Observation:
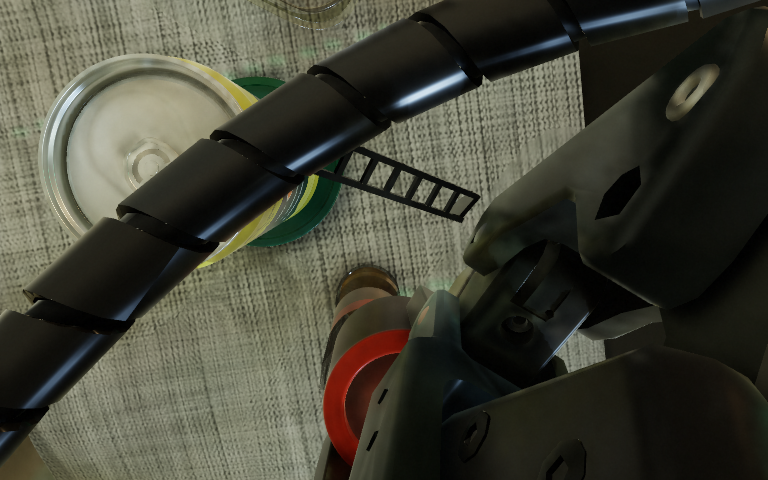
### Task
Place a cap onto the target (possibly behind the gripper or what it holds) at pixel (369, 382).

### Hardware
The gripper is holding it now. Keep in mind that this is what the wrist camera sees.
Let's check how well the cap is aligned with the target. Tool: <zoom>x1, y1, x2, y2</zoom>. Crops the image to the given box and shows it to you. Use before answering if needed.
<zoom>240, 170, 510, 440</zoom>
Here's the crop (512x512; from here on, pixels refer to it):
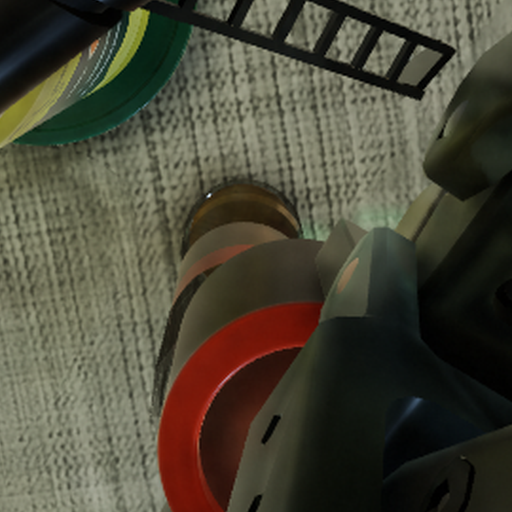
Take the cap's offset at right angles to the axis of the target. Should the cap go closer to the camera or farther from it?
Farther
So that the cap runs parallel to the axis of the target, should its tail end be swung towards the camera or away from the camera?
away
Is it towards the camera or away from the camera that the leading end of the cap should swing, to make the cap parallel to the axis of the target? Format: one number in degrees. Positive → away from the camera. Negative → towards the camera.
-3.7
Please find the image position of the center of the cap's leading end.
(298, 357)
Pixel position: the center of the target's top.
(244, 402)
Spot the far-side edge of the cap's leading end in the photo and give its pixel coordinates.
(304, 475)
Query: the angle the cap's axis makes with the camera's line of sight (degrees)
16.8
